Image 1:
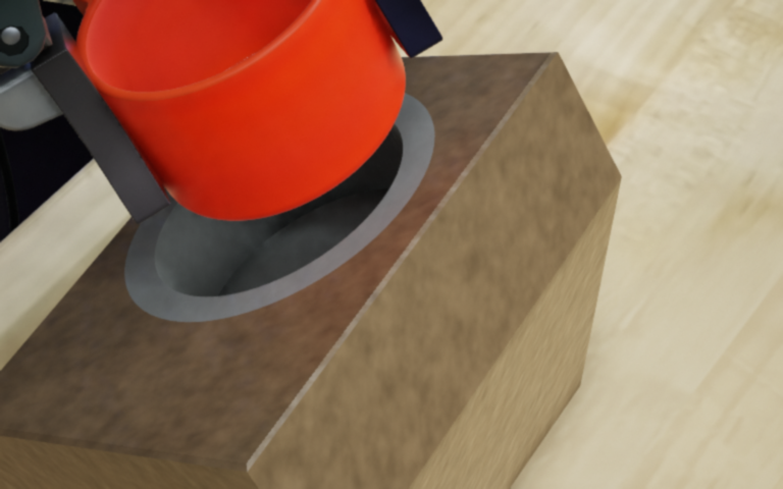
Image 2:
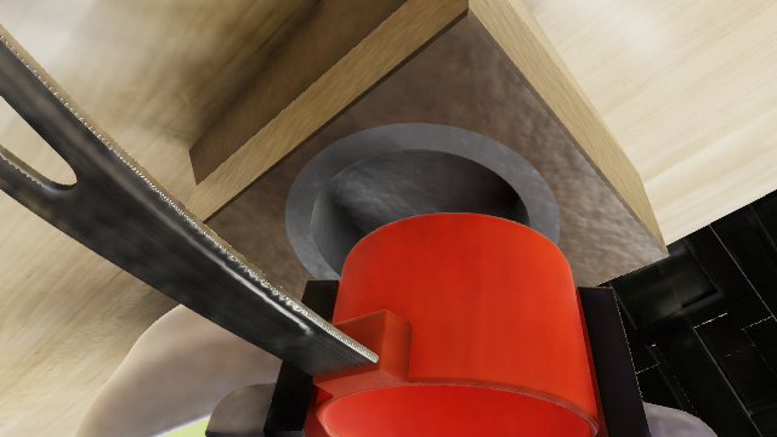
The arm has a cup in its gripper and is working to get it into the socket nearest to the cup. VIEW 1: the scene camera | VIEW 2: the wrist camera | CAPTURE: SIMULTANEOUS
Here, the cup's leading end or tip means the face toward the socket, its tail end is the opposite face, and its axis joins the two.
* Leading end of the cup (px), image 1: (288, 128)
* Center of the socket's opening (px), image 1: (277, 199)
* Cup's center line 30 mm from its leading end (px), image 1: (218, 13)
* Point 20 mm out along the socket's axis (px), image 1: (227, 120)
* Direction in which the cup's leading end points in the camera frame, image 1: [0.39, 0.66, 0.64]
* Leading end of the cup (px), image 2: (454, 274)
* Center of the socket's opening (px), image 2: (418, 237)
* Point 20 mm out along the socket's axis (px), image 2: (413, 302)
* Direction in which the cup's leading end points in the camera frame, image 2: [0.08, -0.79, 0.61]
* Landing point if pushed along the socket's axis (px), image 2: (454, 237)
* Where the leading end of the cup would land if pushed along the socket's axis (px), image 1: (316, 175)
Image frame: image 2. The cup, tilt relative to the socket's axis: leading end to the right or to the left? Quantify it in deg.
Left, 1°
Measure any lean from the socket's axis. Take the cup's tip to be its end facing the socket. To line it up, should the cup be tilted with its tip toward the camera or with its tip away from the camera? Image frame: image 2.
Tilt it 9° with its tip away from the camera.
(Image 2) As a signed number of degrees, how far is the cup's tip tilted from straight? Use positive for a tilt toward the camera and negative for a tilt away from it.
+9°
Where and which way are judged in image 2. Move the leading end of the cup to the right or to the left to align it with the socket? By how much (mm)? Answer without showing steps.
Left, 8.9 mm
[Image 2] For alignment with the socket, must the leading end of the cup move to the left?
Yes
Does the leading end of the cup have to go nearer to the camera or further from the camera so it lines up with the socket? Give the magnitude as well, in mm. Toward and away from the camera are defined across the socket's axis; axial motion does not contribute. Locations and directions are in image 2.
Further, 0.7 mm
